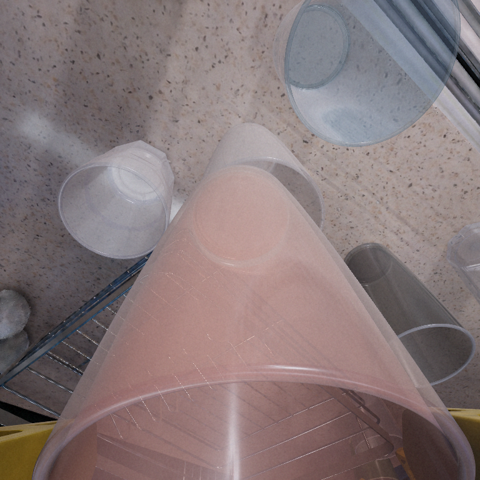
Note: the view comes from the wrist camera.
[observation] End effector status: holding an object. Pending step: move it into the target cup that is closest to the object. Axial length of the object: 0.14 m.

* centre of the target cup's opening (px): [258, 223]
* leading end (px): [239, 214]
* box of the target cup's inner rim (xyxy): [194, 161, 321, 272]
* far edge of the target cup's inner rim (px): [262, 273]
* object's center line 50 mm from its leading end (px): [242, 263]
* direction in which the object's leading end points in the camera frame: [-0.02, -0.49, 0.87]
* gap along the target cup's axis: 0.0120 m
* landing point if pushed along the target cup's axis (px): [239, 205]
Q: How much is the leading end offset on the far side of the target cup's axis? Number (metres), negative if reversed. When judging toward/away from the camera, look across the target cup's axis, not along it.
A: -0.0135
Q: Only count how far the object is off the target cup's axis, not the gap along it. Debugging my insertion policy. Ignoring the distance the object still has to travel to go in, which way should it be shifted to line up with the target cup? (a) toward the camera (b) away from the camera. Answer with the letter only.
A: b
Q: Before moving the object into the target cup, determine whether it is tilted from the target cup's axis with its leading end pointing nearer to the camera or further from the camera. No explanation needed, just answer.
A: further
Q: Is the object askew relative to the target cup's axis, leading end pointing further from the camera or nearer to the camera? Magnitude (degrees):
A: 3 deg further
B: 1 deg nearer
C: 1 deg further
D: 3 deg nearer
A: A
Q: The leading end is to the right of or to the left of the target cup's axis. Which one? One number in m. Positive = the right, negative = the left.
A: -0.0104
